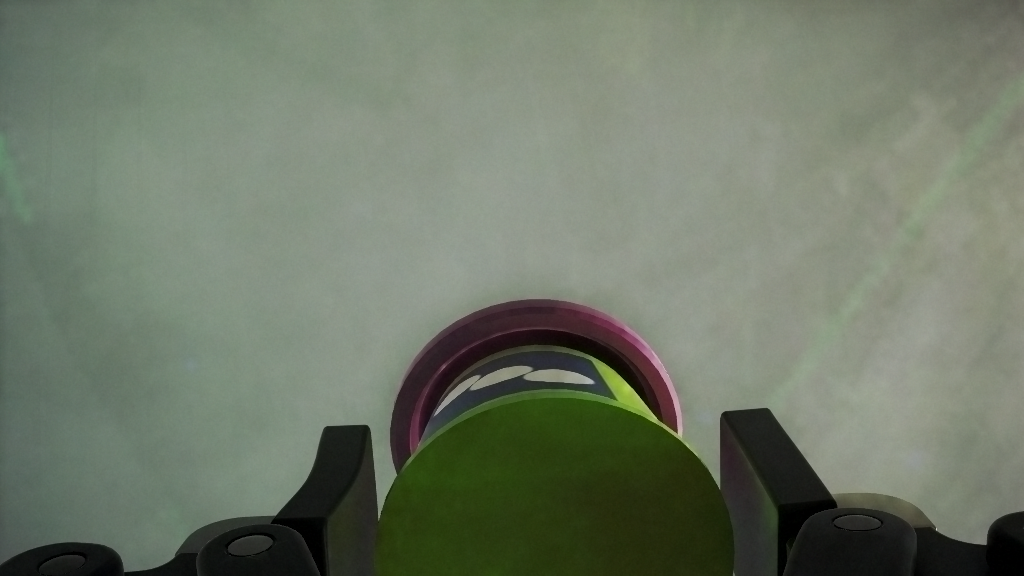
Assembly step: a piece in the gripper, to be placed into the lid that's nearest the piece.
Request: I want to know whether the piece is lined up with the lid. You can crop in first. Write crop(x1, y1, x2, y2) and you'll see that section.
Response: crop(220, 66, 730, 576)
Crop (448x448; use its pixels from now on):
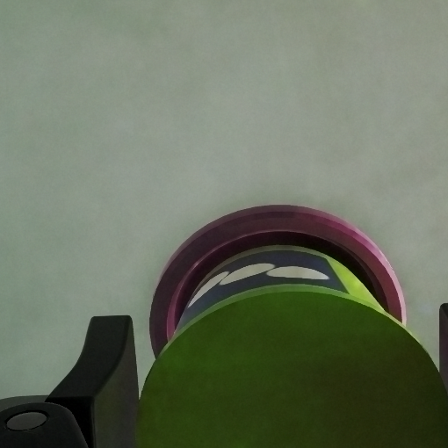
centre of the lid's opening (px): x=277, y=328
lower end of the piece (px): x=279, y=330
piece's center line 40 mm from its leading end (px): x=281, y=418
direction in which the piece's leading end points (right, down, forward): [0.01, -0.21, 0.98]
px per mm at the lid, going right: 5.0
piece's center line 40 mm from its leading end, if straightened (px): x=288, y=437
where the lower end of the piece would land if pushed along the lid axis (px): x=278, y=325
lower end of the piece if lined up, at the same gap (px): x=278, y=334

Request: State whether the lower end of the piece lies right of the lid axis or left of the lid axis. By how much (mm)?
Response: right, 0.3 mm

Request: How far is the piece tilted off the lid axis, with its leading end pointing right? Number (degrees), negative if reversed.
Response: +1

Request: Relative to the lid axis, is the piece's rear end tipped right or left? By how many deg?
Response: left, 1°

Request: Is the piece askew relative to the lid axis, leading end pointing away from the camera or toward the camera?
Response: away

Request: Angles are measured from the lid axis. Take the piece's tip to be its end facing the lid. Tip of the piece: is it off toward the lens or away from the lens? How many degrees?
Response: Away from the lens, 5°

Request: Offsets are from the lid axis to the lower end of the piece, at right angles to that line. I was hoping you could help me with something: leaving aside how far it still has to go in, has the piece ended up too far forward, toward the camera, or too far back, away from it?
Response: forward

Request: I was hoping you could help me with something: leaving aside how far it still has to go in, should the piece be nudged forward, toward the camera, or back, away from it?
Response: back
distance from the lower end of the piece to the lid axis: 0.8 mm
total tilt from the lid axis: 5°
